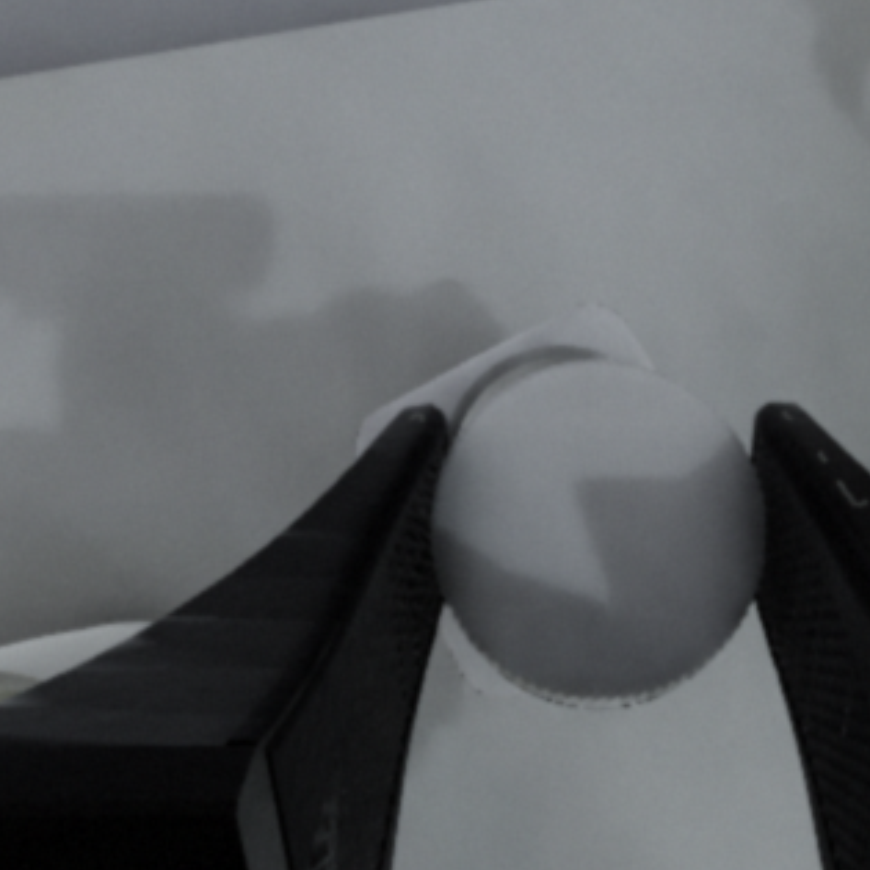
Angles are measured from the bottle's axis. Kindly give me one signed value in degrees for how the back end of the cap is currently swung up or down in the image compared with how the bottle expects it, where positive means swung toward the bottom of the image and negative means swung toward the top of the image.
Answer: -8.2°

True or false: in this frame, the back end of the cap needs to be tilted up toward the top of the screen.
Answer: False

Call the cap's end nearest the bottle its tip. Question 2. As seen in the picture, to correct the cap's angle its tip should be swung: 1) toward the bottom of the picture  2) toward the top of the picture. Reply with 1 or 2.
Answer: 2

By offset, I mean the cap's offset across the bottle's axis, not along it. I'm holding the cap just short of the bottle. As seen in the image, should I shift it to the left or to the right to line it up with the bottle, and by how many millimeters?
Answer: To the left, 3.9 mm

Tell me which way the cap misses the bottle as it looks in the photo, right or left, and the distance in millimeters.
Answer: Right, 3.9 millimeters

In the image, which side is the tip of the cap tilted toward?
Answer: Right

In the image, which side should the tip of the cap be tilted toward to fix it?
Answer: Left

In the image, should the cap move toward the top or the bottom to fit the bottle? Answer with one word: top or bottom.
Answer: top

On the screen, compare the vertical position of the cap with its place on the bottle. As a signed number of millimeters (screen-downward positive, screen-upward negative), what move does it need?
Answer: -12.0 mm
